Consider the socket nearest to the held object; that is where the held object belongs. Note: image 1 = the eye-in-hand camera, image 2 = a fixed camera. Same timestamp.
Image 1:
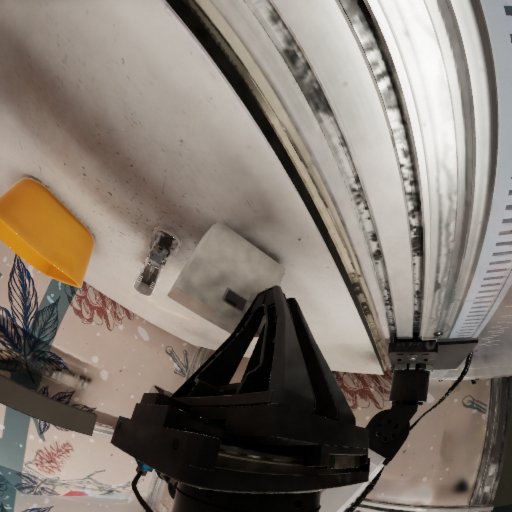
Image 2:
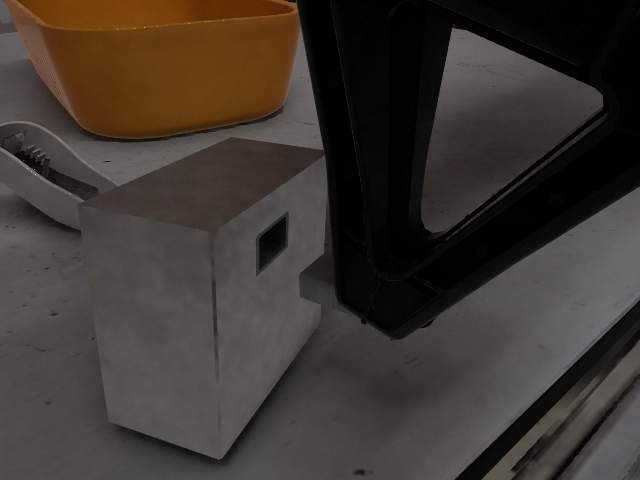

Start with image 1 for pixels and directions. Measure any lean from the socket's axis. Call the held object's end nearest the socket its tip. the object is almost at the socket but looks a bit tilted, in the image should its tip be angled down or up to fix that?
its tip should be angled down.

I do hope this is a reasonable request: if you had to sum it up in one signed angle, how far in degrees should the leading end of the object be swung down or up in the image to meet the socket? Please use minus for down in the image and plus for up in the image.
-8°

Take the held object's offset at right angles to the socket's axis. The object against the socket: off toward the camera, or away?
away

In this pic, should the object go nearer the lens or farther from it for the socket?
Nearer

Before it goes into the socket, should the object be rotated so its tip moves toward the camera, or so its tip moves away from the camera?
It should be rotated so its tip moves away from the camera.

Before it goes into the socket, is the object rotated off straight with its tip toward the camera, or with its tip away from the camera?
It's rotated with its tip toward the camera.

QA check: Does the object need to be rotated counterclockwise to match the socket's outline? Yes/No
No

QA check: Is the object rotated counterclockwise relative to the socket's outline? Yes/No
Yes

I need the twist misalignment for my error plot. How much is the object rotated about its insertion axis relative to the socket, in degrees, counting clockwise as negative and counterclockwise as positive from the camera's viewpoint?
6°

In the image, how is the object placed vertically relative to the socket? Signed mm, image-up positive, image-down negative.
-5.3 mm

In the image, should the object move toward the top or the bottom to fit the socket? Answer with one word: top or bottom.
top
